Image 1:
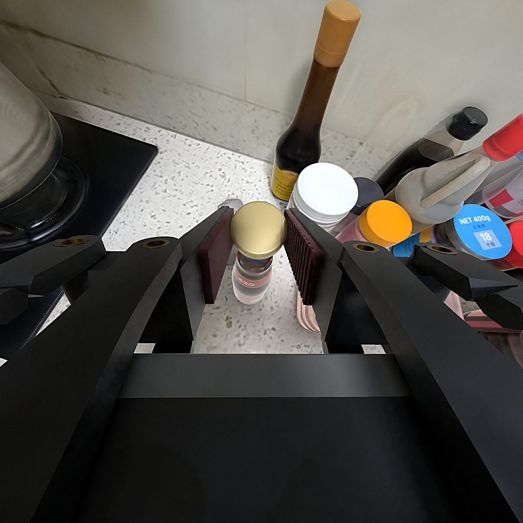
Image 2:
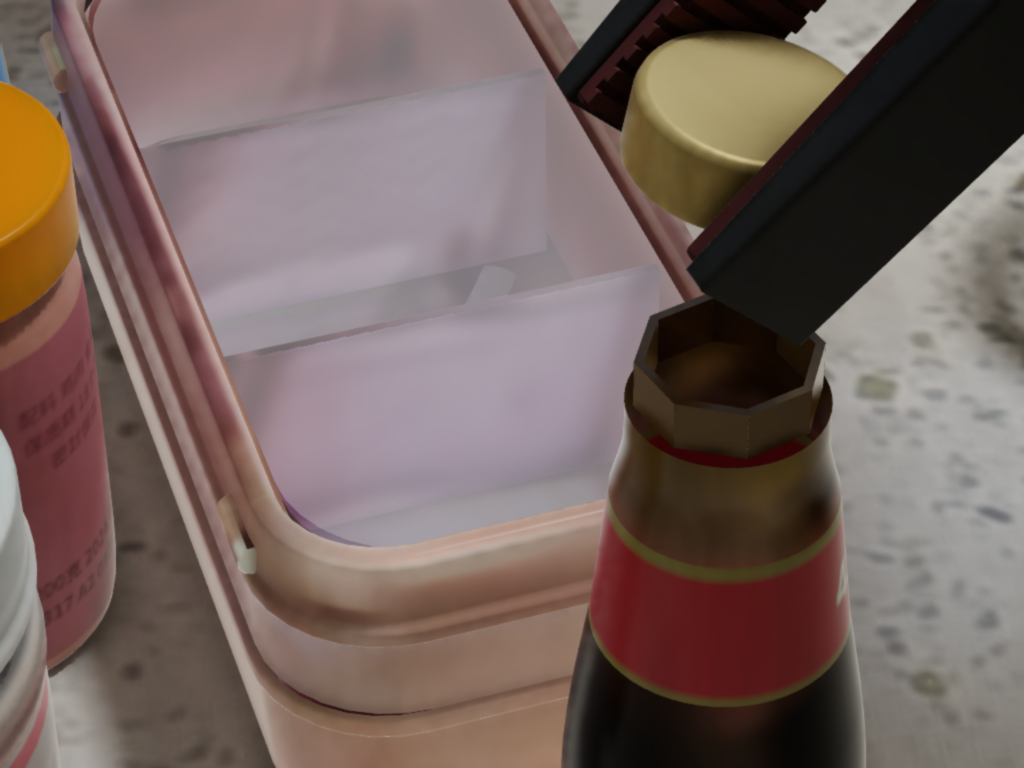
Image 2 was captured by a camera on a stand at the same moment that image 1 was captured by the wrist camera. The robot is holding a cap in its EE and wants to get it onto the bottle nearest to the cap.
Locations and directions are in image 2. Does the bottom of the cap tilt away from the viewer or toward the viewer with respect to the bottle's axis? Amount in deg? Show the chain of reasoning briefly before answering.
If it were straight, the cap would be seen about 53° from end-on
It's seen about 55° from end-on
Its tail end leans 55 - 53 = 2° away from the viewer, so its bottom points toward the viewer
Answer: Toward, 2°

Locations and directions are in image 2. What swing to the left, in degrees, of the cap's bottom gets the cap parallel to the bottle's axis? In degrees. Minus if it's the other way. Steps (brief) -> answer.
Bottom at (738, 166)
10 mm back along its center line: (752, 107)
If it were straight, that would be at (740, 107)
The difference has a component of 12.3 px to the right
At about 7.36 px/mm, that's 12.3 / 7.36 = 1.7 mm
Its tail end leans asin(1.7 / 10) = 10° that way, so its bottom points to the left
Answer: -10

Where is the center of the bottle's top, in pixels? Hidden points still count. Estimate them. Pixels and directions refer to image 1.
(255, 252)

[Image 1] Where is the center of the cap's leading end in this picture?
(258, 233)

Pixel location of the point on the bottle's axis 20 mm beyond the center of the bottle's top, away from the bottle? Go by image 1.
(257, 242)

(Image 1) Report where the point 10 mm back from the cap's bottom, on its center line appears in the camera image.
(258, 228)

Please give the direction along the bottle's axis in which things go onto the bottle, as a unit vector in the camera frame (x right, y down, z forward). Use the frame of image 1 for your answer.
[-0.09, 0.30, 0.95]

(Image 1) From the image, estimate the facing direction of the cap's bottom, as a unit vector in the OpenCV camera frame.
[-0.03, 0.15, 0.99]

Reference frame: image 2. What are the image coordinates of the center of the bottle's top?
(730, 352)

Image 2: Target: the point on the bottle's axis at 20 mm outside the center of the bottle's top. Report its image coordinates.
(734, 243)

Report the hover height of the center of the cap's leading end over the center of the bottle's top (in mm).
33.7 mm

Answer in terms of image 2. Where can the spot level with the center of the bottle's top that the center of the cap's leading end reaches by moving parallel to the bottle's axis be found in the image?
(730, 353)

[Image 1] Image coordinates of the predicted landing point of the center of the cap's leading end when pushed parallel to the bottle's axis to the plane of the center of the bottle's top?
(255, 252)
